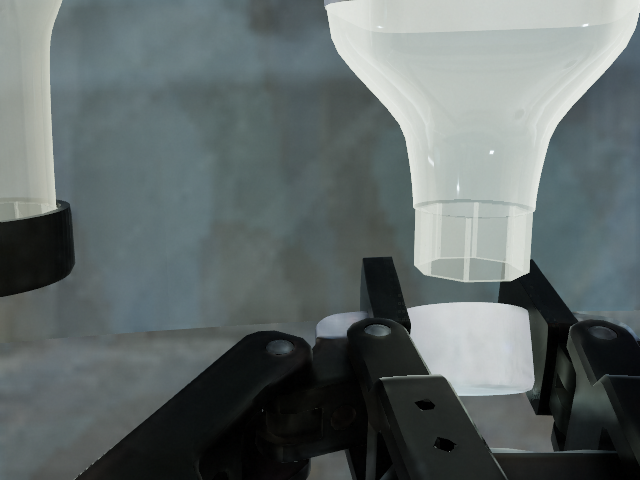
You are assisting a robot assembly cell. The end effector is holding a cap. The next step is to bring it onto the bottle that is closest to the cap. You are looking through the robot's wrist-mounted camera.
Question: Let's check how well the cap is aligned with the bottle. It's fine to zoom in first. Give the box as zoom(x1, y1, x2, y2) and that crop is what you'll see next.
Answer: zoom(360, 230, 600, 470)
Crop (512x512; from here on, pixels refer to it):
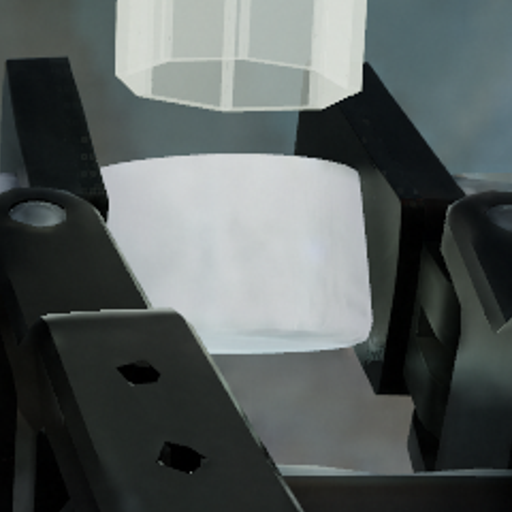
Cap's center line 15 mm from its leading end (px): [220, 325]
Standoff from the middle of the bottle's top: 11.3 mm
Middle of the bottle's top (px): [235, 82]
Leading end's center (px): [212, 182]
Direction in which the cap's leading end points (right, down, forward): [0.01, -0.96, 0.29]

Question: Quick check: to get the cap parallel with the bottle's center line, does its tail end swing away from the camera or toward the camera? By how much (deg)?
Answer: Away, 28°

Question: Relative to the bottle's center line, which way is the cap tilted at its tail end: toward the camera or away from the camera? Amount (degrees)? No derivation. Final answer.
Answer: Toward, 28°
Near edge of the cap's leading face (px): [204, 154]
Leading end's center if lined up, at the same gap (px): [230, 185]
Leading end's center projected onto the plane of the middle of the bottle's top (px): [217, 80]

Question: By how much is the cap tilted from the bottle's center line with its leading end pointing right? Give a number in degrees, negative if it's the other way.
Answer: -6

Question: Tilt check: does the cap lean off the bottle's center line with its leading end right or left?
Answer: Left
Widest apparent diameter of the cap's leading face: 290 px
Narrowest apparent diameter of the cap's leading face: 52 px
